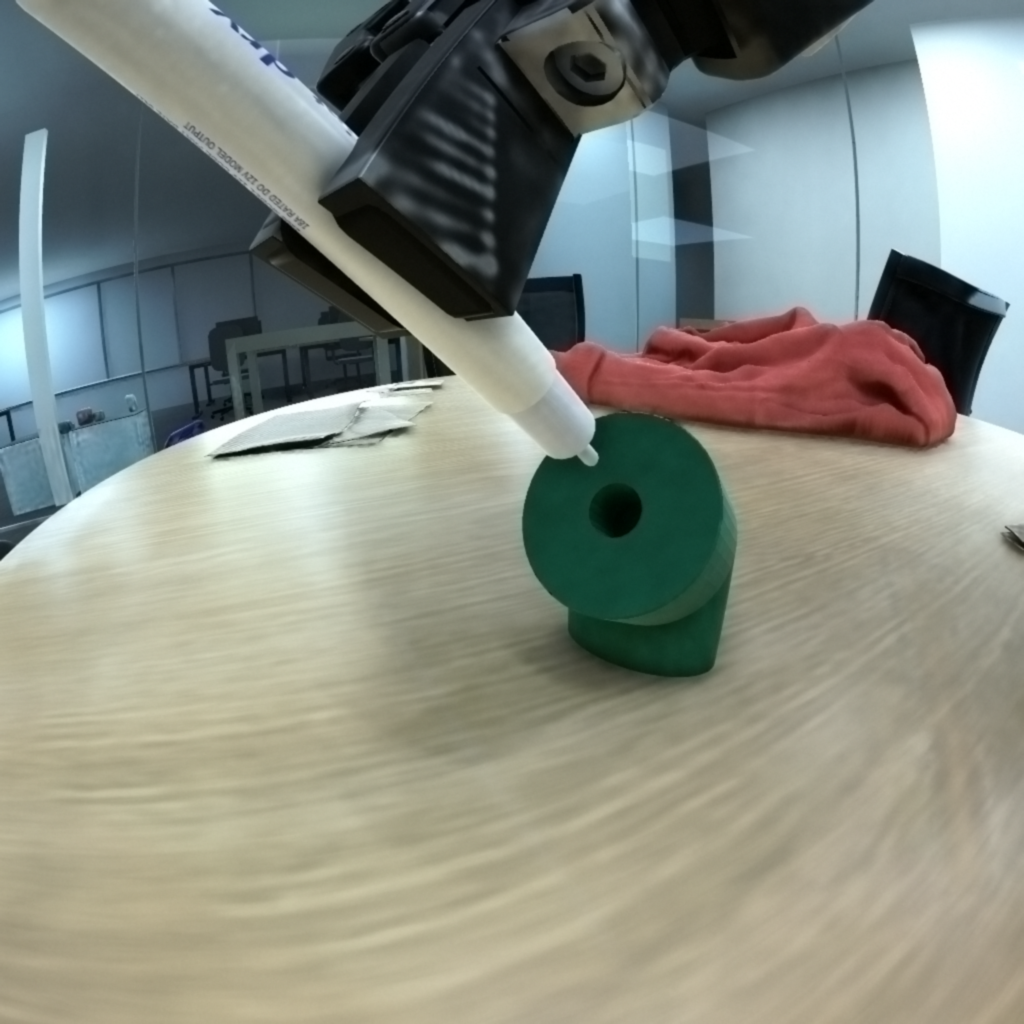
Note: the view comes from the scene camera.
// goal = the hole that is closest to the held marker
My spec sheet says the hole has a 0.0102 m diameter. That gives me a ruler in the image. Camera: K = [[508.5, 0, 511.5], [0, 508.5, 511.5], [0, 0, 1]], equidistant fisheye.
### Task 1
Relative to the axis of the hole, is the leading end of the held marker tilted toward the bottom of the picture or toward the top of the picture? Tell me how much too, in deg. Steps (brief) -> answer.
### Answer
Leading end at [593, 461]
50 mm back along its center line: [401, 255]
If it were straight, that would be at [395, 297]
The difference has a component of 47.5 px toward the top of the picture
At about 6.95 px/mm, that's 47.5 / 6.95 = 6.8 mm
Its tail end leans asin(6.8 / 50) = 8° that way, so its leading end points toward the bottom of the picture
Answer: 8° down
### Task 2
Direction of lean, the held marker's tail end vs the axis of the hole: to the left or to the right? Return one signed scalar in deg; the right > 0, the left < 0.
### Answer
-1
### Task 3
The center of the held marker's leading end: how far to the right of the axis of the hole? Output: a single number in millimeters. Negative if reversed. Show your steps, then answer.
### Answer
Leading end at [593, 461], hole at [614, 510]
Gap along the axis ≈ 7.1 mm
Pushed straight in, it lands at [608, 474]
Its miss has a component of 4.3 px to the left
Scale that way ≈ 5.16 px/mm
Offset = 4.3 / 5.16 = 0.8 mm
Answer: -0.8
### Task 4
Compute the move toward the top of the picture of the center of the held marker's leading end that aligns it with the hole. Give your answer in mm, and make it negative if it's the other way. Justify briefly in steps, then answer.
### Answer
Leading end at [593, 461], hole at [614, 510]
Gap along the axis ≈ 7.1 mm
Pushed straight in, it lands at [608, 474]
Its miss has a component of 36.3 px toward the top of the picture
Scale that way ≈ 5.17 px/mm
Offset = 36.3 / 5.17 = 7.0 mm
Answer: -7.0
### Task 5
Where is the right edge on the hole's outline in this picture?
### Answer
[641, 505]
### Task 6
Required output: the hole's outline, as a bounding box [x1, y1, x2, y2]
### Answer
[588, 482, 641, 537]
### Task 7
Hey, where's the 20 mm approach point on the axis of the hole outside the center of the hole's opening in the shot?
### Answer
[568, 475]
